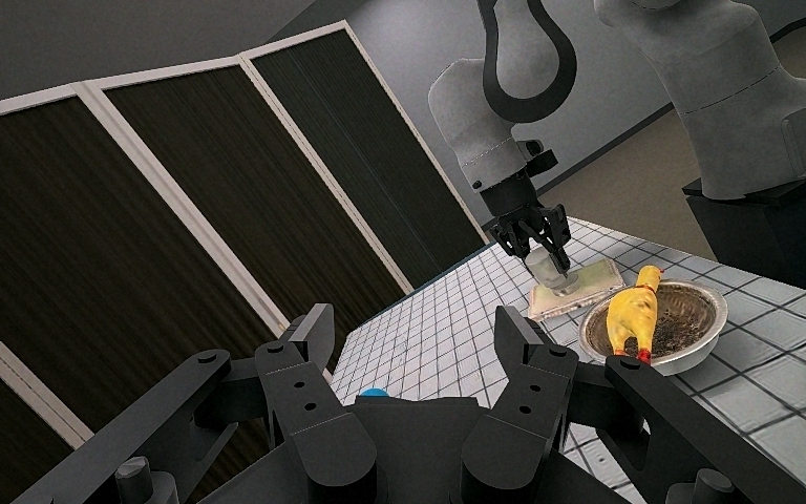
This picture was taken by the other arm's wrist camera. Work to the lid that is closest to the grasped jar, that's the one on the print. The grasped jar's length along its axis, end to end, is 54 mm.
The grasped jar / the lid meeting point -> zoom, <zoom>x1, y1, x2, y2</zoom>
<zoom>510, 230, 620, 340</zoom>
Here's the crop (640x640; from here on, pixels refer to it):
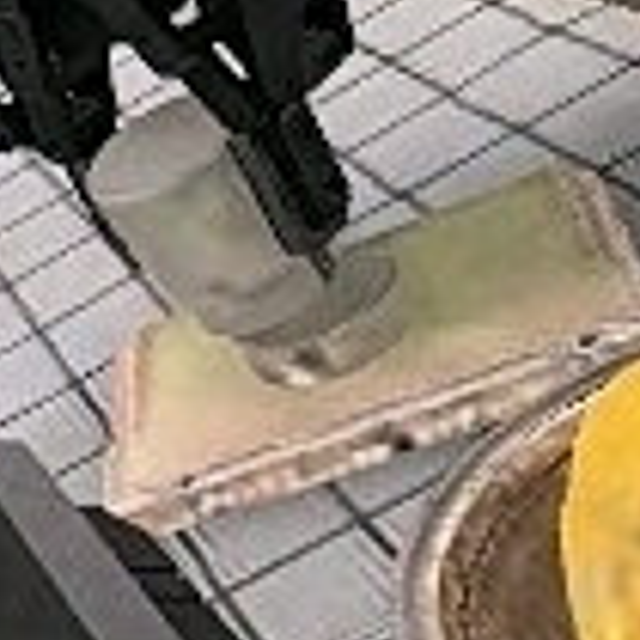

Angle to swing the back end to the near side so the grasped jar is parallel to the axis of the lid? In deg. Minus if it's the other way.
-3

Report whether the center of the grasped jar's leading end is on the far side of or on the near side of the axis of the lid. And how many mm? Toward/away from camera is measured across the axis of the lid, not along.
Hard to tell from this view: somewhere between 5.0 mm to the near side and 10.0 mm to the far side. I'd look again from closer, or from another side.

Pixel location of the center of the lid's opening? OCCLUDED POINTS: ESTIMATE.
(311, 298)

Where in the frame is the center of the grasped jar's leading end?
(265, 286)

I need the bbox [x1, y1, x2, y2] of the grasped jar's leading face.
[196, 236, 338, 336]

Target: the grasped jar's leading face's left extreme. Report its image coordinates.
(197, 324)

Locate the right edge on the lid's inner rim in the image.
(386, 261)

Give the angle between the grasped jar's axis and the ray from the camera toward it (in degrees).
61°

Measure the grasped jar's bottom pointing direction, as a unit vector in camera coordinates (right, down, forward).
[0.62, 0.76, 0.20]

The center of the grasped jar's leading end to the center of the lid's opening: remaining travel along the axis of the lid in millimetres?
5.6 mm

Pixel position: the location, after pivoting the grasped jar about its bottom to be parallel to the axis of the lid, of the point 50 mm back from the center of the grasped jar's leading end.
(175, 142)

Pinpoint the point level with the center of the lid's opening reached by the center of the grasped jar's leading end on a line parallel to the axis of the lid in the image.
(275, 301)
